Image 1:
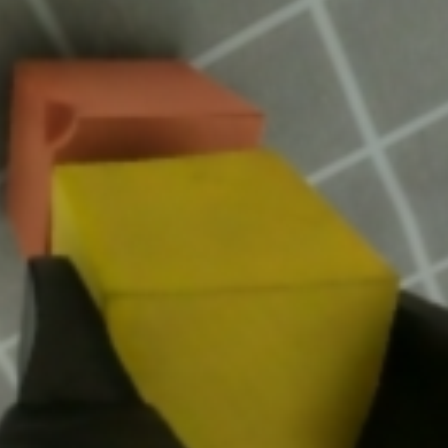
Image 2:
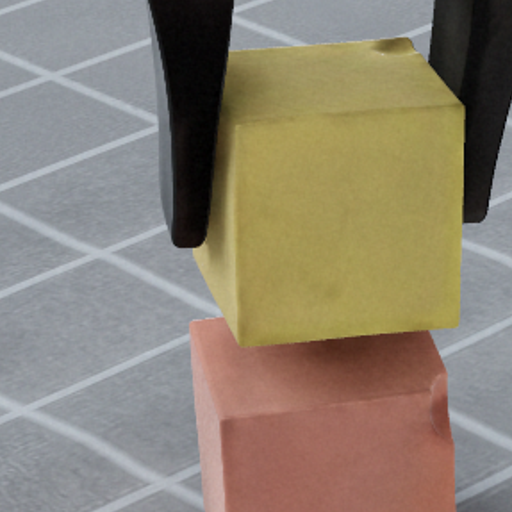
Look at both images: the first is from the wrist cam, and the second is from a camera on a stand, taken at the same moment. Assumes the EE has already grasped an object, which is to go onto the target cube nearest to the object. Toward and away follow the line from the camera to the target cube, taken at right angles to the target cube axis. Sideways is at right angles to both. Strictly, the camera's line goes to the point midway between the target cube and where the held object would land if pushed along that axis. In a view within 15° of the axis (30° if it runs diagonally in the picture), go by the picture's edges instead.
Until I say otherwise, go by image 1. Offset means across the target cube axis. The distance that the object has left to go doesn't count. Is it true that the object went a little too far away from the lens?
Yes
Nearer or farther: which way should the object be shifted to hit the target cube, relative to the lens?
Nearer
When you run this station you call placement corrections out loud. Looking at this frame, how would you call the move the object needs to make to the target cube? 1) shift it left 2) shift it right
2
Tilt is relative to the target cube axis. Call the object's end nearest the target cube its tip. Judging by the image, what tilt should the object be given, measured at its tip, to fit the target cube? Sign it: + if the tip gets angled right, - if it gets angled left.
-5°
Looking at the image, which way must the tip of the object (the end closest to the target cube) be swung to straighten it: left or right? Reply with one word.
left
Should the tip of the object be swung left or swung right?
It should be swung left.
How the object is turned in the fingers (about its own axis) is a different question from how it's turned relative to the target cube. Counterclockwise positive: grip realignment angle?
-6°
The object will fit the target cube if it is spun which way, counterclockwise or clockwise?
clockwise
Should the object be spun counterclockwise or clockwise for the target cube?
Clockwise
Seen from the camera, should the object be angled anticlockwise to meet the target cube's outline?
No
